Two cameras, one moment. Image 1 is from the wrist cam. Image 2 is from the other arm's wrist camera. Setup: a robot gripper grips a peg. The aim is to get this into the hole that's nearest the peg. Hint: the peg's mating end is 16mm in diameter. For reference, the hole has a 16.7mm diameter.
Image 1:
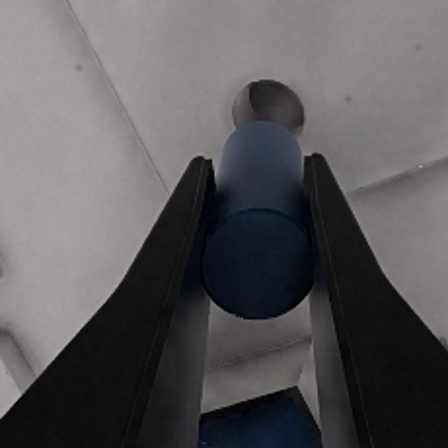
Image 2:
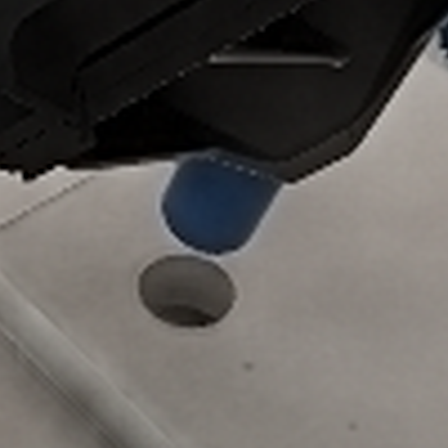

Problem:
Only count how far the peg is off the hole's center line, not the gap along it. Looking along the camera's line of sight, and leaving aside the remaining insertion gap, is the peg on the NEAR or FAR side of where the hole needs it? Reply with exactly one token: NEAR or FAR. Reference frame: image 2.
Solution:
NEAR

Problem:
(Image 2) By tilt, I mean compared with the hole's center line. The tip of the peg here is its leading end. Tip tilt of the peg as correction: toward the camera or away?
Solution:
As correction, the tip should be tilted 11° toward the camera.

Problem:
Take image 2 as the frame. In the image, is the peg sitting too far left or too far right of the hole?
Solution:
Right

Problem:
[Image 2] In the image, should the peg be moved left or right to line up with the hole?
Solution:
Left

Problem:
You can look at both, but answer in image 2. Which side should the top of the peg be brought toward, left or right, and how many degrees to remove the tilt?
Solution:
Left, 12°

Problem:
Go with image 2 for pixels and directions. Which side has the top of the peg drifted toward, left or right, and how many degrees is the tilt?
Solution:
Right, 12°

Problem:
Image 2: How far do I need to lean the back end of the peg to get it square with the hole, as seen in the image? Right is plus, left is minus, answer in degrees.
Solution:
-12°
